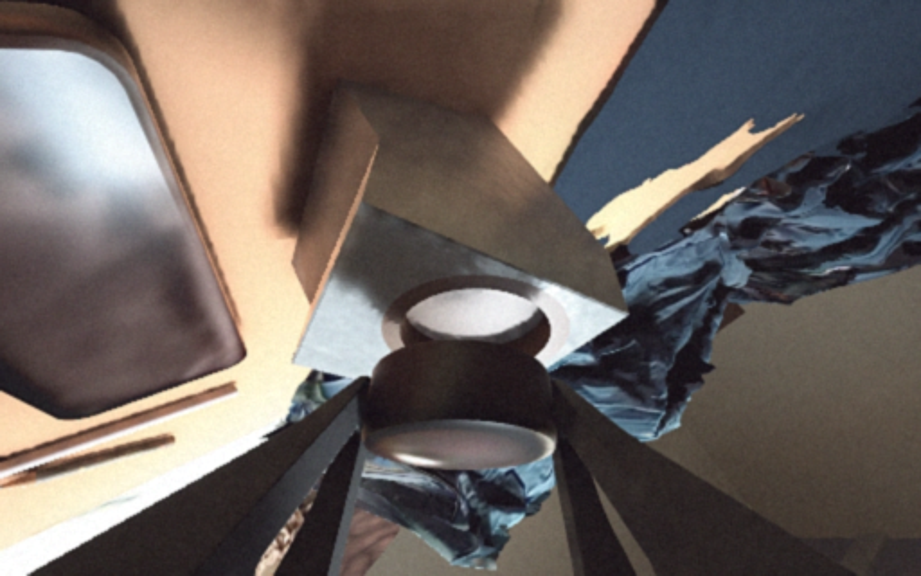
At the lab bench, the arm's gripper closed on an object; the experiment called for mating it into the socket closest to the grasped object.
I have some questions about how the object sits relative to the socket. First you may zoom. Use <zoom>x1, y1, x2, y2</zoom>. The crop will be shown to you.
<zoom>260, 200, 600, 540</zoom>
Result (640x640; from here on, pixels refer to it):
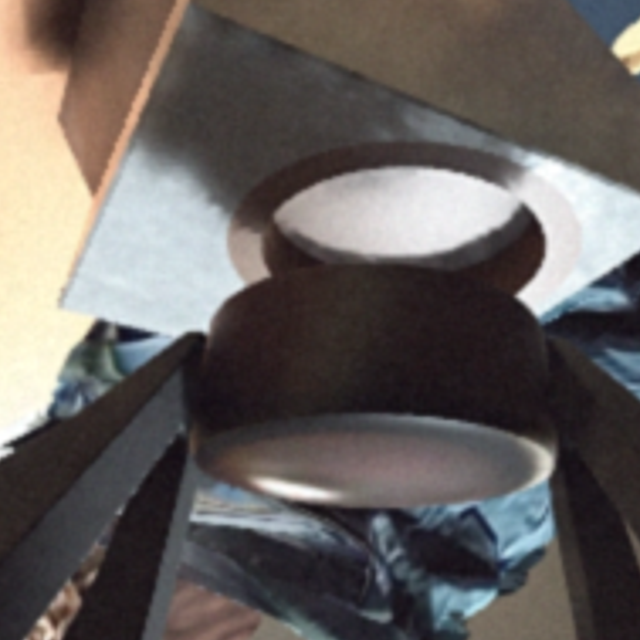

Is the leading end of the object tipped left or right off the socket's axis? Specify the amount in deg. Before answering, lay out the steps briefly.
Leading end at (376, 341)
20 mm back along its center line: (373, 470)
If it were straight, that would be at (374, 467)
The difference has a component of 0.8 px left
At about 6.83 px/mm, that's 0.8 / 6.83 = 0.1 mm
Its rear end leans asin(0.1 / 20) = 0° that way
=> 0°

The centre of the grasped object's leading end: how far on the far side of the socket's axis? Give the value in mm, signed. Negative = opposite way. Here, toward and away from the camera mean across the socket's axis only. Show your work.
Leading end at (376, 341), socket at (403, 258)
Gap along the axis ≈ 22.0 mm
Pushed straight in, it lands at (377, 230)
Its miss has a component of 27.4 px to the near side
Scale that way ≈ 2.97 px/mm
Offset = 27.4 / 2.97 = 9.2 mm
=> -9.2

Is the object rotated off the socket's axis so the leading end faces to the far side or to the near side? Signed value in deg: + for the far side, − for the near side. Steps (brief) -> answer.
If it were straight, the object would be seen about 64° from end-on
It's seen about 67° from end-on
Its rear end leans 67 - 64 = 3° to the far side, so its leading end points to the near side
=> -3
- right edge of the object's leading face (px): (541, 343)
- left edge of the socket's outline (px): (262, 257)
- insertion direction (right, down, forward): [0.01, -0.76, 0.65]
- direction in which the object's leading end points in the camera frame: [0.02, -0.80, 0.60]
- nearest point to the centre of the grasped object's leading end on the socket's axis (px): (404, 365)
